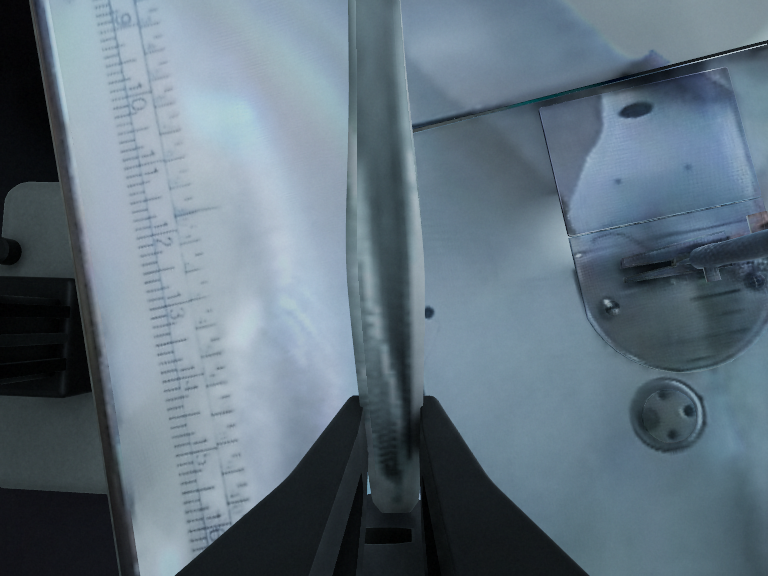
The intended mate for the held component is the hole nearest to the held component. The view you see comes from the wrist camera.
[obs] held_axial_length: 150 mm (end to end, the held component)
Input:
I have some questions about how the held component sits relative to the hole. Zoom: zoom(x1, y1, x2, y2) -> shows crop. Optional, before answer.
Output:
zoom(260, 280, 550, 570)
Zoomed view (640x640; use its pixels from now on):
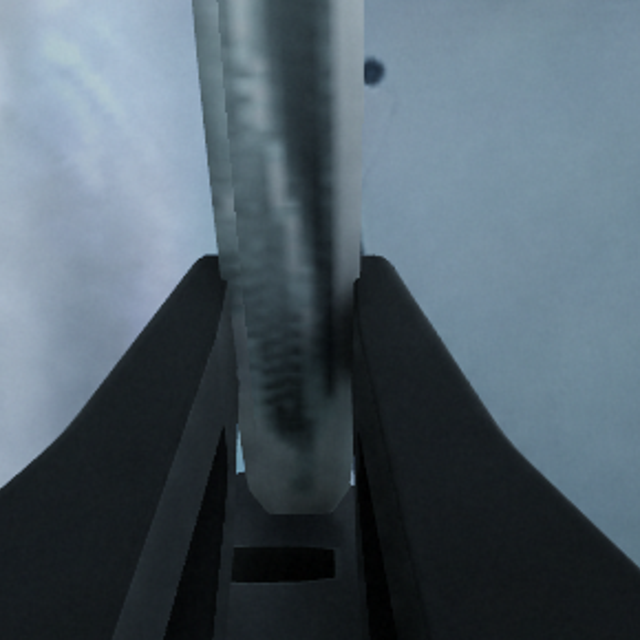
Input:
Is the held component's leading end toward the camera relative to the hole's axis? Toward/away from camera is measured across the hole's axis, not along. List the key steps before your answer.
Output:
Leading end at [299, 498], hole at [275, 564]
Gap along the axis ≈ 3.9 mm
Pushed straight in, it lands at [301, 525]
Its miss has a component of 36.6 px away from the camera
Scale that way ≈ 7.29 px/mm
Offset = 36.6 / 7.29 = 5.0 mm
Answer: no
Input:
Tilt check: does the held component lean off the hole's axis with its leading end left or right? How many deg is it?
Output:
0 deg
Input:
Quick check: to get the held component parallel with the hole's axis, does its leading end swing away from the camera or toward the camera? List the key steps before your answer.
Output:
If it were straight, the held component would be seen about 45° from end-on
It's seen about 25° from end-on
Its tail end leans 45 - 25 = 20° toward the camera, so its leading end points away from the camera
Answer: toward
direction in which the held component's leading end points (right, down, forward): [0.03, 0.74, 0.67]
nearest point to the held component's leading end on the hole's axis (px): [273, 536]
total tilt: 20 deg
